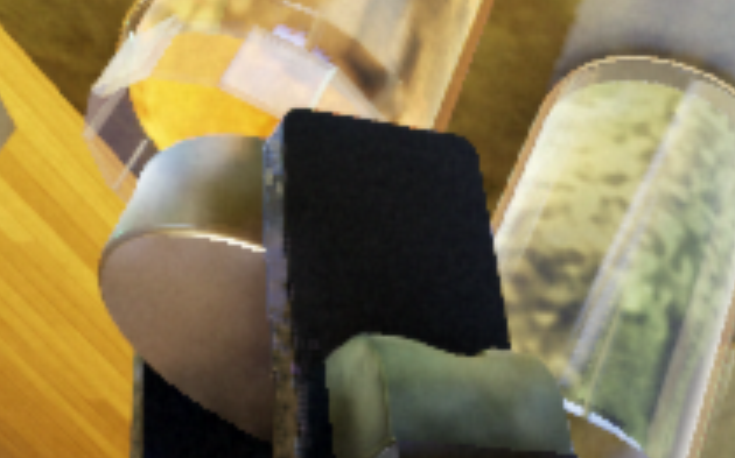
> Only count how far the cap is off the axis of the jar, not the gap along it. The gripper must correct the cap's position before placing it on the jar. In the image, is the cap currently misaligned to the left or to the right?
To the right
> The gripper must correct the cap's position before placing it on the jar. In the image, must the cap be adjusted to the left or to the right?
To the left
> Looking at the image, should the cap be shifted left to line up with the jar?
Yes
